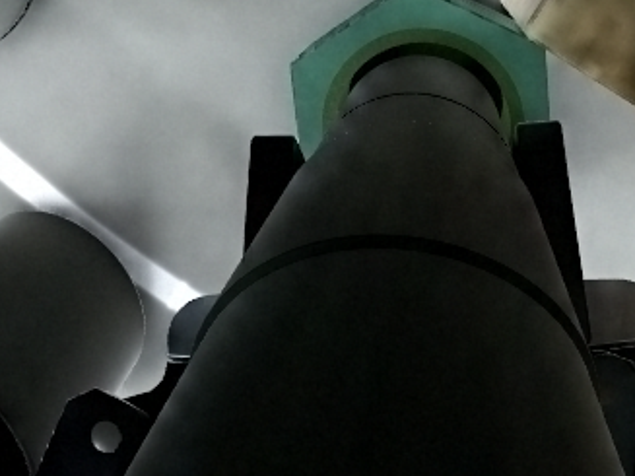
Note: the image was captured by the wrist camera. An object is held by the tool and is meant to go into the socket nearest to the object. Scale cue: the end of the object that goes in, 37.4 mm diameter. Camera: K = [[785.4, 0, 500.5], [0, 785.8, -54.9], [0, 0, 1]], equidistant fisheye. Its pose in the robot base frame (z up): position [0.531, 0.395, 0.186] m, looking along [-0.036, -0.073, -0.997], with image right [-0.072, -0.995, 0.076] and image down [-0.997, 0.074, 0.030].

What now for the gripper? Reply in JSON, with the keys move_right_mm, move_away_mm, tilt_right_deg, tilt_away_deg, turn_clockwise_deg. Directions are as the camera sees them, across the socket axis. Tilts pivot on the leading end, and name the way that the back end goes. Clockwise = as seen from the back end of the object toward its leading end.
{"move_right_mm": 0.6, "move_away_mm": -1.0, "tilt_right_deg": 0, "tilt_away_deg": 2, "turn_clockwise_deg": 0}

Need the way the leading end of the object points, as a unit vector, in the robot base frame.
[-0.03, 0.00, -1.00]

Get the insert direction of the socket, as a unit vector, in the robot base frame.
[0.00, 0.00, -1.00]

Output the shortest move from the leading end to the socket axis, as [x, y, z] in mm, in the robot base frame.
[0.9, -0.7, 0.0]

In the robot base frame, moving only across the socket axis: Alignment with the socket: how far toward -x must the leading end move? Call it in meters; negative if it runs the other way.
-0.0009

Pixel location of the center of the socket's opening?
(423, 128)

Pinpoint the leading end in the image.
(420, 134)

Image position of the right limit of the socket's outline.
(510, 135)

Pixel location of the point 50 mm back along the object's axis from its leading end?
(412, 204)

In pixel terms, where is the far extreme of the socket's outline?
(416, 209)

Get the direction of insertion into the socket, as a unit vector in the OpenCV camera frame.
[-0.08, -0.03, 1.00]

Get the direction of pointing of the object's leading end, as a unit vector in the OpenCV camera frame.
[-0.08, 0.00, 1.00]

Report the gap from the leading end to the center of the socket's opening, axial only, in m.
0.0018 m

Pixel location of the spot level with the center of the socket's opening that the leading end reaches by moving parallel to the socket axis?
(420, 132)

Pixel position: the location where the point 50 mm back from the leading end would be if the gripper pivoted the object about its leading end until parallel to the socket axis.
(412, 211)

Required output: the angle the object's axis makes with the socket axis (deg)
2°
